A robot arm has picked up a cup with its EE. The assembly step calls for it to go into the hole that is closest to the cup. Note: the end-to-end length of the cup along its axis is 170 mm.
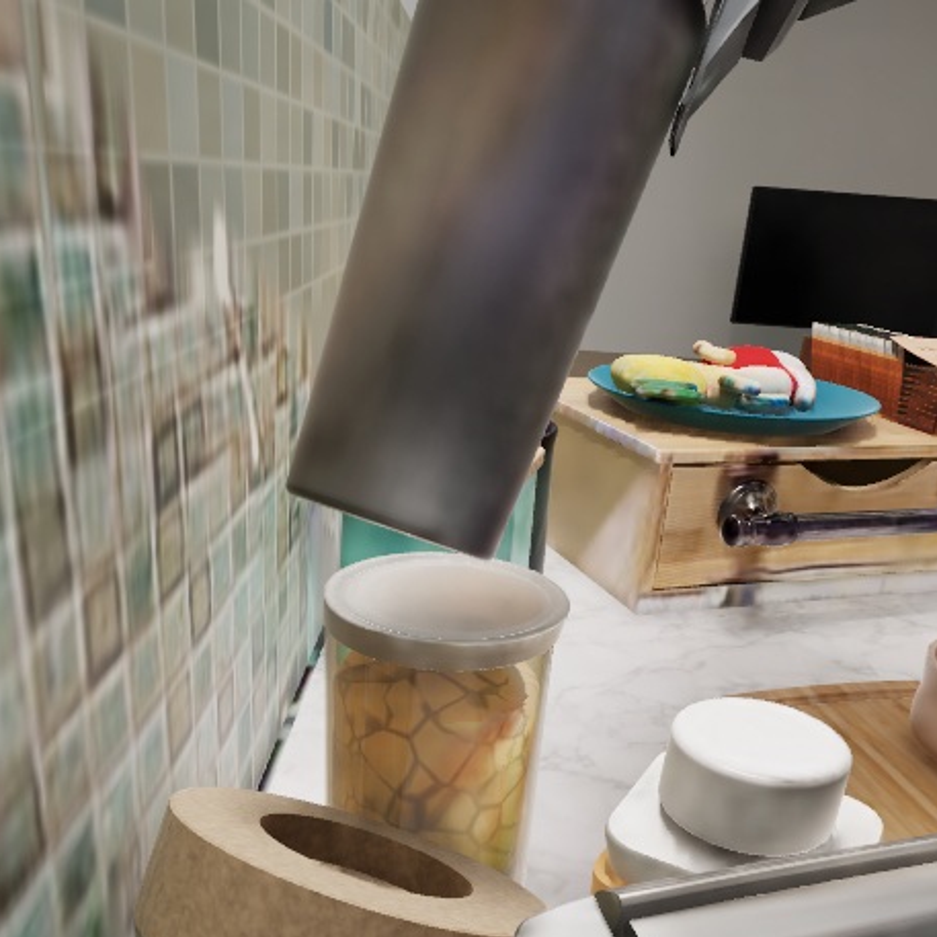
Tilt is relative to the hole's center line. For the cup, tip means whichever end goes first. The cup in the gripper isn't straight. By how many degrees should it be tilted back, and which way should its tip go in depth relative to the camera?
5°, tip toward the camera
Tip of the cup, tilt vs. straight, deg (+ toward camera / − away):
-5°
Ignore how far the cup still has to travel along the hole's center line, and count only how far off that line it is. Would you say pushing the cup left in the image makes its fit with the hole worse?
Yes
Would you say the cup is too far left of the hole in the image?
Yes
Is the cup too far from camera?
No
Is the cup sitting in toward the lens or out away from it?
in
